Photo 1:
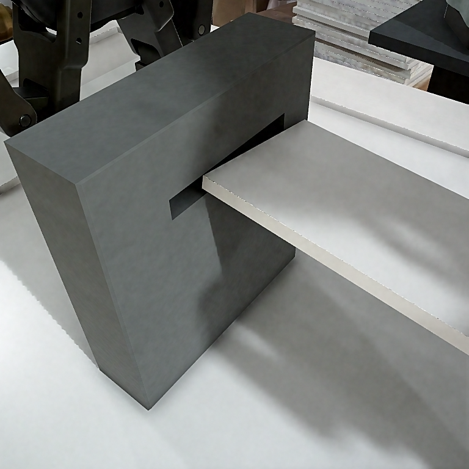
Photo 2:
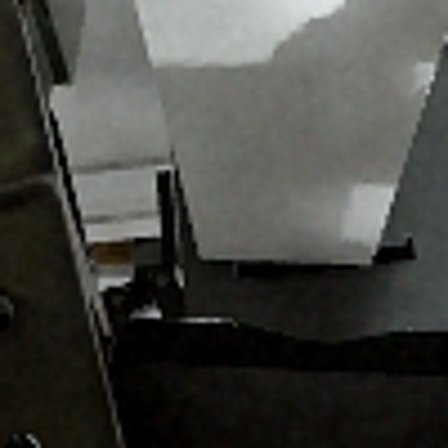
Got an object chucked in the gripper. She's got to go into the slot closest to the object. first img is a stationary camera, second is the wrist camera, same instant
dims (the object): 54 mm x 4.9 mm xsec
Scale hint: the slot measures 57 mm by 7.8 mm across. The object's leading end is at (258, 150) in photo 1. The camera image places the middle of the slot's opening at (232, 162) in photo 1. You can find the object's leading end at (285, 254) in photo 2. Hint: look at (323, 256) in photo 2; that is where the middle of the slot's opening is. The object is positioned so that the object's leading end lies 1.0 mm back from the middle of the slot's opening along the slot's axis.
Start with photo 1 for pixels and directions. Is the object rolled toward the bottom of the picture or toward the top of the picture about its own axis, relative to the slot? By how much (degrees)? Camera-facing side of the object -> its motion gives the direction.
up, 8 degrees

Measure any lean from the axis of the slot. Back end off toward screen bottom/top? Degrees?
Toward screen bottom, 4°

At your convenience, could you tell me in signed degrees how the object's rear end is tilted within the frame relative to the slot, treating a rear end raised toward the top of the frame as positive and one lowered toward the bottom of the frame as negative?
-4°

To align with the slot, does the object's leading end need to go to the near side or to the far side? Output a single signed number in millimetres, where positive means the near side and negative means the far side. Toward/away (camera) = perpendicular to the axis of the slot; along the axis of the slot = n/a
10
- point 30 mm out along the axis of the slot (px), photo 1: (313, 199)
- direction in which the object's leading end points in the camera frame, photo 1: [-0.76, -0.50, 0.42]
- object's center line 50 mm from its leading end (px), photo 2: (286, 207)
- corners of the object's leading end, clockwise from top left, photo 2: (201, 243), (370, 249), (371, 265), (200, 258)
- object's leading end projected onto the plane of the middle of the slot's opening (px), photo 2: (285, 254)
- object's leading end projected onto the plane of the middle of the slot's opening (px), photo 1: (255, 149)
